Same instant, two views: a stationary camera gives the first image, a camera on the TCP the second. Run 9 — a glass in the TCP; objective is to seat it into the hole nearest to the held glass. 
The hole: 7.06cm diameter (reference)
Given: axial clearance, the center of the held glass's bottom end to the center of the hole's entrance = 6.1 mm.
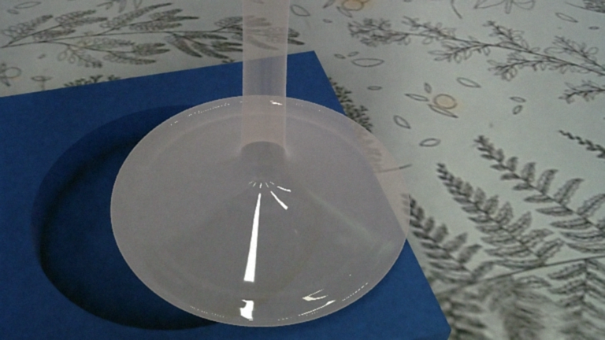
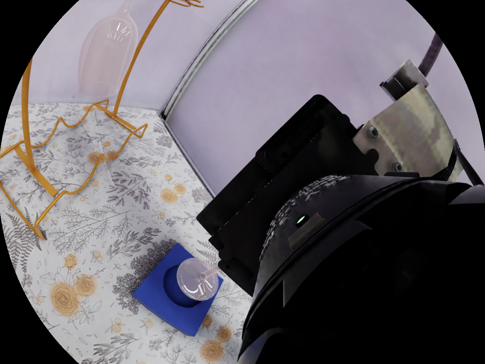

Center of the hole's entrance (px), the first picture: (180, 202)
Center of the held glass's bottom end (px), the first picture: (262, 199)
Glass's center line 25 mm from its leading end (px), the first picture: (263, 122)
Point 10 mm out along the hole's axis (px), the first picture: (177, 174)
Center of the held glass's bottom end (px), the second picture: (198, 278)
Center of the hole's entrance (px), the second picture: (186, 284)
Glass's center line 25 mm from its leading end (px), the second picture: (205, 274)
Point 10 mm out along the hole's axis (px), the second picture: (188, 283)
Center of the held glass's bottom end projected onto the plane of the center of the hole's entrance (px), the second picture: (196, 279)
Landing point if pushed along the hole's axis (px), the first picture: (262, 215)
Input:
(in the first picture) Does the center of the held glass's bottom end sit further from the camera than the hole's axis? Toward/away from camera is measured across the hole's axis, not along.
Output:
No
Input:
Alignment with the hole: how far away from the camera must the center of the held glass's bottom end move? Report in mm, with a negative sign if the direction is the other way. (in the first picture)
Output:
6
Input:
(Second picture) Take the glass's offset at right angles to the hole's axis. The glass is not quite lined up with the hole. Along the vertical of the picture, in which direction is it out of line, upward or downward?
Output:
Upward
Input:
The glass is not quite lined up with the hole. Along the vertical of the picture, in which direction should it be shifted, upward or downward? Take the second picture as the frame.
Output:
Downward
